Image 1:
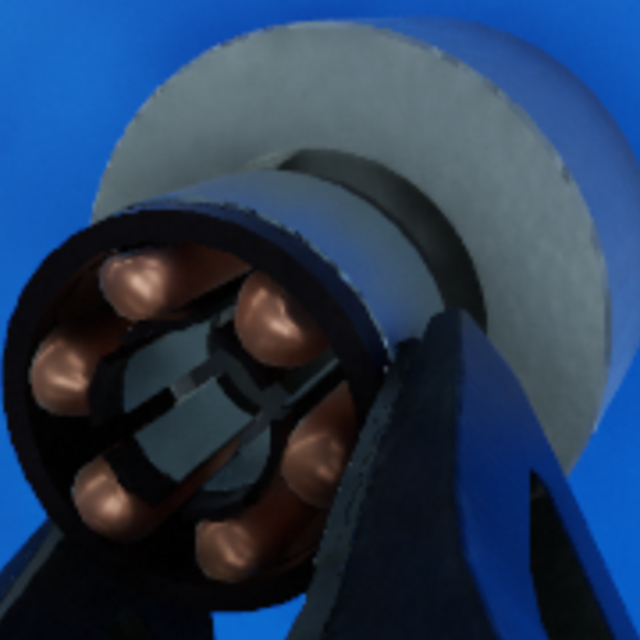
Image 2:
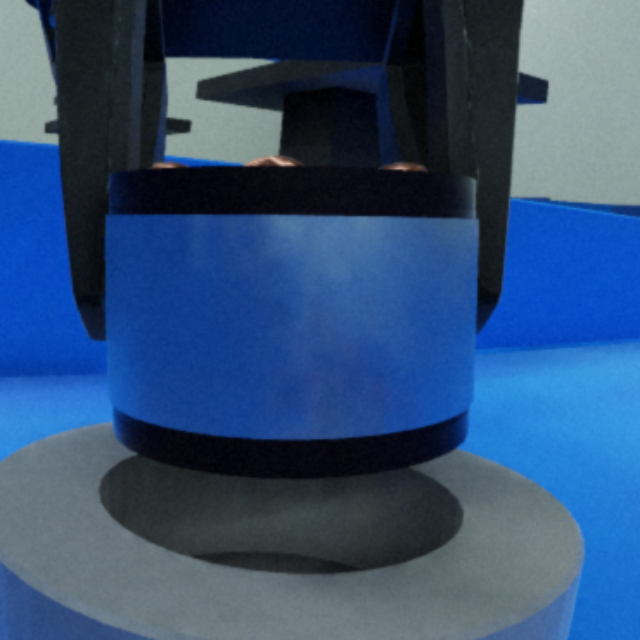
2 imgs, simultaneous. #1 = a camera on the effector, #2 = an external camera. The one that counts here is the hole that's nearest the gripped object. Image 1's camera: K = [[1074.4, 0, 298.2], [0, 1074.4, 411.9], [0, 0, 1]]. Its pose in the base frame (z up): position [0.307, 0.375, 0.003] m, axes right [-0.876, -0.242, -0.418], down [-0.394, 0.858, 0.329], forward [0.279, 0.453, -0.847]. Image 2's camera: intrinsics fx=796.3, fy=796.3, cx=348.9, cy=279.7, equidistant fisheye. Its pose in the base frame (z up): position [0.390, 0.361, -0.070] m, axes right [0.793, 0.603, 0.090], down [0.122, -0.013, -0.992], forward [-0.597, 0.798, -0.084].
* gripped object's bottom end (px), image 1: (288,344)
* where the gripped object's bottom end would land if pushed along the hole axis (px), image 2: (285,493)
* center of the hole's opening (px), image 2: (281,493)
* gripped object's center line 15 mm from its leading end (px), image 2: (291,271)

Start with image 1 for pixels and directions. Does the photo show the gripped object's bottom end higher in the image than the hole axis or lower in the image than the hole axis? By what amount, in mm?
lower, 0.3 mm
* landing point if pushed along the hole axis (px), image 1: (317,325)
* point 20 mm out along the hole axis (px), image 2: (297,297)
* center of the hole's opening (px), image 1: (319,323)
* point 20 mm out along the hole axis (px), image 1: (231,380)
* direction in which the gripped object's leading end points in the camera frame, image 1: [0.35, -0.32, 0.88]
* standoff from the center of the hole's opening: 7.4 mm

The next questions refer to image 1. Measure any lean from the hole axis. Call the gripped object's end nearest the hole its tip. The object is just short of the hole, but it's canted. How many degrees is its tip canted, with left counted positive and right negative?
+4°

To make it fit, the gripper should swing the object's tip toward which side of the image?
Right
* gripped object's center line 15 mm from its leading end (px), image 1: (227,389)
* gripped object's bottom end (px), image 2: (290,423)

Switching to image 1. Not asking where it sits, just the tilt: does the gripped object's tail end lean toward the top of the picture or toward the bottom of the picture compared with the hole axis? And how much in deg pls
up, 1 degree

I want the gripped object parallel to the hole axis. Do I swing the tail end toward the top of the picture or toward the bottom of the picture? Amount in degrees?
down, 1 degree
